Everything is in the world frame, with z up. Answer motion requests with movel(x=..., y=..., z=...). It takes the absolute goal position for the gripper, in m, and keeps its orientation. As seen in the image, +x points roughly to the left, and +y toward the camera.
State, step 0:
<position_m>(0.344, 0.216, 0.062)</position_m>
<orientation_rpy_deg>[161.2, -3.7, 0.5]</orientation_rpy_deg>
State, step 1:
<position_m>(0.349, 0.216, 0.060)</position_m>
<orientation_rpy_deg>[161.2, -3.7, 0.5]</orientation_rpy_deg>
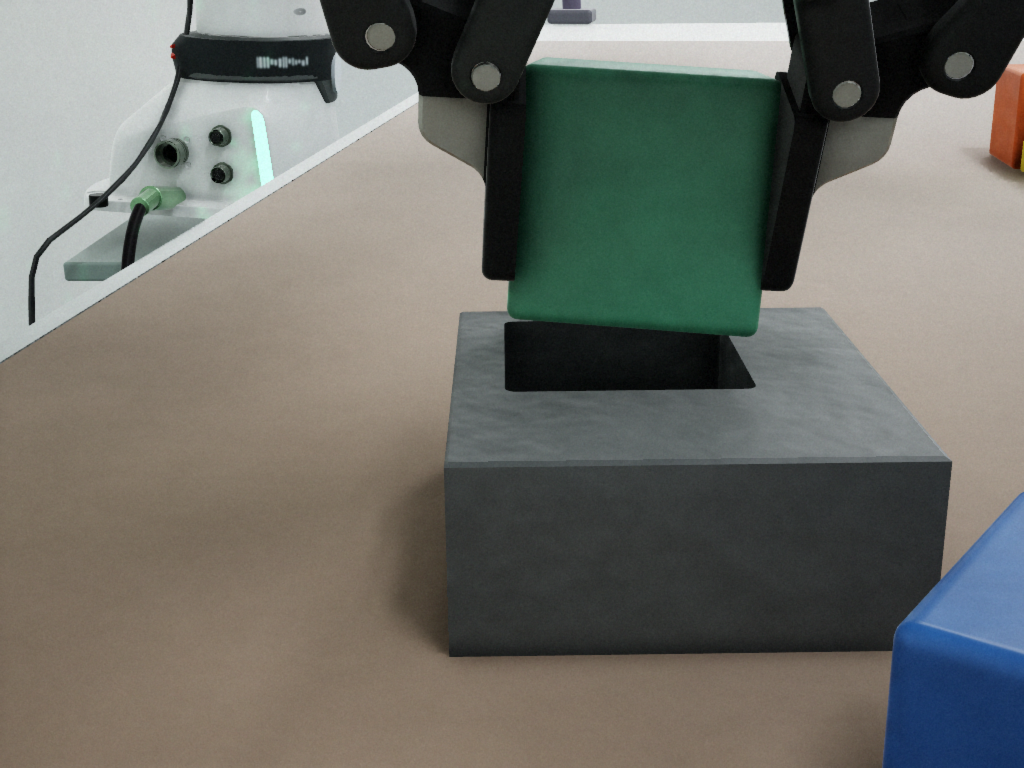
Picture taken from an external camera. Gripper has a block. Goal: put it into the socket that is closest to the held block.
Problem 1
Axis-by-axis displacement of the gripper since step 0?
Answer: (0.005, 0.000, -0.002)

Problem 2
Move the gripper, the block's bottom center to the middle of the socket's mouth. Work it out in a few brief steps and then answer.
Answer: Now at (0.349, 0.216, 0.060)
Move by (0.002, 0.000, -0.011)
x: 0.349 + 0.002 = 0.351
y: 0.216 + 0.000 = 0.216
z: 0.060 - 0.011 = 0.049
Answer: movel(x=0.351, y=0.216, z=0.049)

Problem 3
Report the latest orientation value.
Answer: [161.2, -3.7, 0.5]
